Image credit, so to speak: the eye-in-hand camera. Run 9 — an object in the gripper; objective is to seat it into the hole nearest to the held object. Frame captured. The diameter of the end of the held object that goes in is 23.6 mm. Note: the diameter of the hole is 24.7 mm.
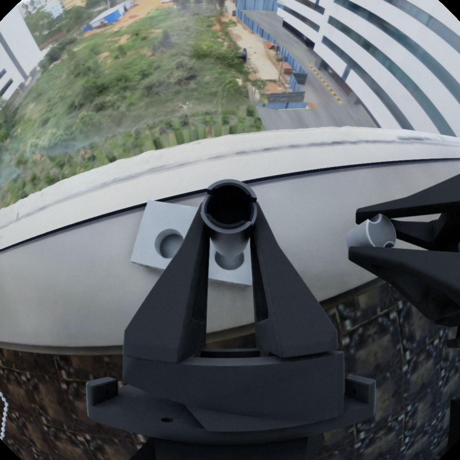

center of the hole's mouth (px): (229, 254)
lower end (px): (230, 239)
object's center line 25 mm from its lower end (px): (229, 229)
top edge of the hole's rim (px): (229, 238)
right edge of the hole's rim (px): (245, 254)
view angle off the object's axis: 13 degrees
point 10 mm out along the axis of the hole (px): (230, 251)
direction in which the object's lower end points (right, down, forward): [0.01, 0.27, 0.96]

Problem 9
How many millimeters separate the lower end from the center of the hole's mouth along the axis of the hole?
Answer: Hard to tell from nearly end-on: about 21 to 39 mm. A side view would help.
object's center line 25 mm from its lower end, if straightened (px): (230, 227)
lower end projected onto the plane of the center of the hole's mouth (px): (229, 247)

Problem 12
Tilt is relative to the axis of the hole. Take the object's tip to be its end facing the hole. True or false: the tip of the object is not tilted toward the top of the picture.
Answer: False

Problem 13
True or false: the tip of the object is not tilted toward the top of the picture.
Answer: False

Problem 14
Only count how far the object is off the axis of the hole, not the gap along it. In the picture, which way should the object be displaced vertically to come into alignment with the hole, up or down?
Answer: Down

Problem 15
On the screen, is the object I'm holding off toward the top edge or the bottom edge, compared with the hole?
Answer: top

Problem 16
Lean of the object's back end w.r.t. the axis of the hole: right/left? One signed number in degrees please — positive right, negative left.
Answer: -1
